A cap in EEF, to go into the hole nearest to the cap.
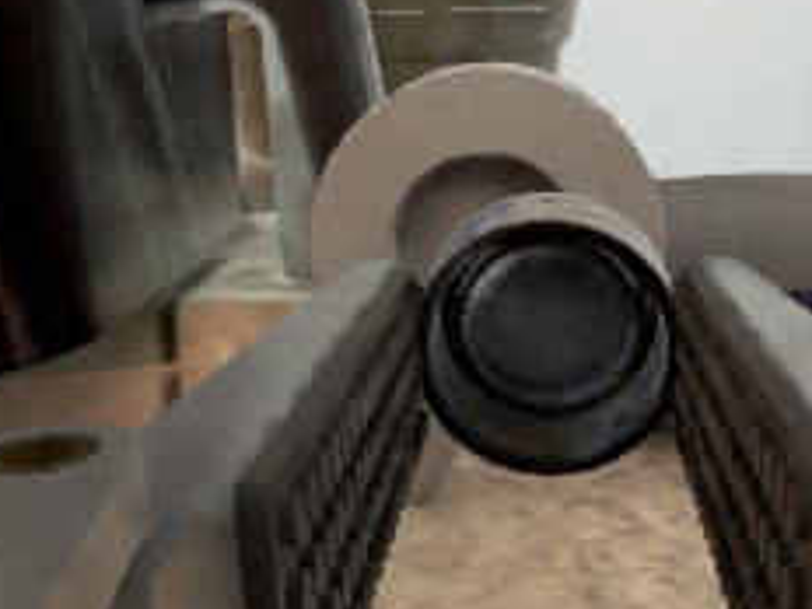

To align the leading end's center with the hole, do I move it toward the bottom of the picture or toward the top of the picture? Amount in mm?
2.8 mm down

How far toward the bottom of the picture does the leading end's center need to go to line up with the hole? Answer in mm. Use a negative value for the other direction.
2.8

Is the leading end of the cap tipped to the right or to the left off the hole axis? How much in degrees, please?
0°

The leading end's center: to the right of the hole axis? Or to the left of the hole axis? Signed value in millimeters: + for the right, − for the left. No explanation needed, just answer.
9.8

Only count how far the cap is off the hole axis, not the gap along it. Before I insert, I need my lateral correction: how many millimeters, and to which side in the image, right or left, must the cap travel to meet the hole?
9.8 mm, left

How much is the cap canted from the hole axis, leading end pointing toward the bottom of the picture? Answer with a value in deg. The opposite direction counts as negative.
-4

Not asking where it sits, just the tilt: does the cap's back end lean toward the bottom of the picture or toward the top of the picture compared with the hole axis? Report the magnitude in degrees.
4° down

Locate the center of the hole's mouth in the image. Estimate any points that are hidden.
(485, 247)

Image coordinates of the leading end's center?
(549, 310)

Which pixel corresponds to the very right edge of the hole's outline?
(583, 247)

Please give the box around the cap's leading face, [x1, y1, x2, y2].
[424, 190, 673, 422]

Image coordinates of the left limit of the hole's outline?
(388, 248)

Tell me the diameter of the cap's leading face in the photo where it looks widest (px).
249

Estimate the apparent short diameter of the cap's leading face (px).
231

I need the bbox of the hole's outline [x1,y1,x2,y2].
[389, 152, 582, 339]

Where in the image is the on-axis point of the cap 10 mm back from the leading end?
(548, 339)

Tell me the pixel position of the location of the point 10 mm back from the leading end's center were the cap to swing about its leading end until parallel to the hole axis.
(549, 334)
